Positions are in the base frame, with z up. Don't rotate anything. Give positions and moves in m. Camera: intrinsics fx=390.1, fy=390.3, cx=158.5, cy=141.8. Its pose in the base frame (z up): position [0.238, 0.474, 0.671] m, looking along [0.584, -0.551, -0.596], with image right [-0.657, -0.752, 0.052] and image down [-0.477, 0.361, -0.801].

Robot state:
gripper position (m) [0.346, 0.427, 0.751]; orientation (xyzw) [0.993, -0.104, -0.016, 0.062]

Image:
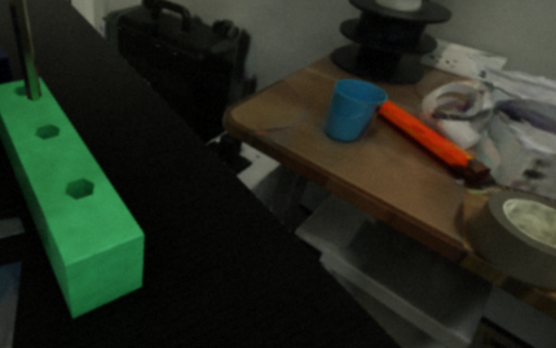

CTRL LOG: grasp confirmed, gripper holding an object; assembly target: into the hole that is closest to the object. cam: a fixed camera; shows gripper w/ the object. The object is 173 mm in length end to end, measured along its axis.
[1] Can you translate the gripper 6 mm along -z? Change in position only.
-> [0.000, 0.000, -0.006]
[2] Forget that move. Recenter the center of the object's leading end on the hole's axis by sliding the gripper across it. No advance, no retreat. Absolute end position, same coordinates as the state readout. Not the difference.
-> [0.347, 0.424, 0.751]
